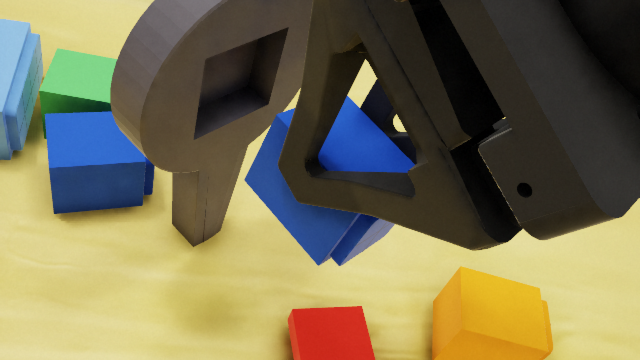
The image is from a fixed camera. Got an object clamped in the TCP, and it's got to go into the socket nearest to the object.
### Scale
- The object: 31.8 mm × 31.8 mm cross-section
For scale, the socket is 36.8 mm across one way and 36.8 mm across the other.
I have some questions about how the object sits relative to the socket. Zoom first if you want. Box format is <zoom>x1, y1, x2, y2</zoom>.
<zoom>140, 0, 480, 340</zoom>
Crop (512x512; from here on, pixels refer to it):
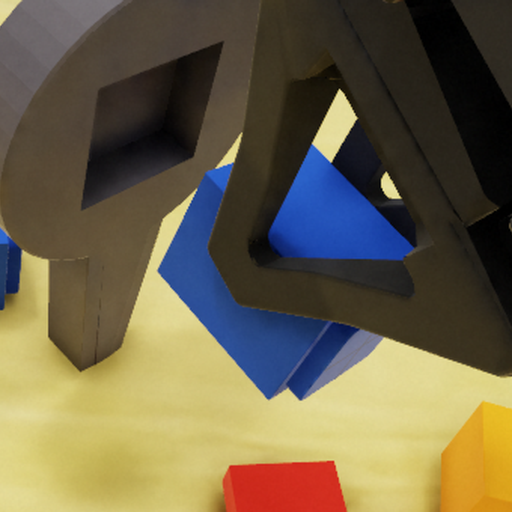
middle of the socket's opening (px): (151, 126)
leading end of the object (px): (230, 203)
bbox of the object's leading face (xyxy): [155, 135, 305, 271]
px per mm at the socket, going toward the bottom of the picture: 4.3
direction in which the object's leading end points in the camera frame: [-0.65, -0.71, 0.28]
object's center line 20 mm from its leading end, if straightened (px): (293, 260)
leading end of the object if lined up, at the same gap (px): (234, 201)
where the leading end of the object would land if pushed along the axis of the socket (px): (147, 128)
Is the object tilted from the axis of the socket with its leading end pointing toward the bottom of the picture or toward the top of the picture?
up
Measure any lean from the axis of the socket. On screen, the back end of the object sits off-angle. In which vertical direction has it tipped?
Down
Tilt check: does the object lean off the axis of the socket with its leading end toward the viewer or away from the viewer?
toward
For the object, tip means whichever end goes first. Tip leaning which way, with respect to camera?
Toward the camera.
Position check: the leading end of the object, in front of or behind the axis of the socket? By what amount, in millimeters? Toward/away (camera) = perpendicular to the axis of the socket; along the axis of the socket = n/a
in front, 0.9 mm
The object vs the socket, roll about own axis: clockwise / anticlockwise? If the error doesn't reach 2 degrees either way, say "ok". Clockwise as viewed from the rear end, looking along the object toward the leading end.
clockwise
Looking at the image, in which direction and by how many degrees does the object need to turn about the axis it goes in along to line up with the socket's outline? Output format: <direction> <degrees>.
counterclockwise 7
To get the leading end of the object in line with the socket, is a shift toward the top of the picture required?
yes
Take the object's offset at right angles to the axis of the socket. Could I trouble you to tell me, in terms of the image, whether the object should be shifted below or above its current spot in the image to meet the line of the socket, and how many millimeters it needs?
Above, 0.8 mm
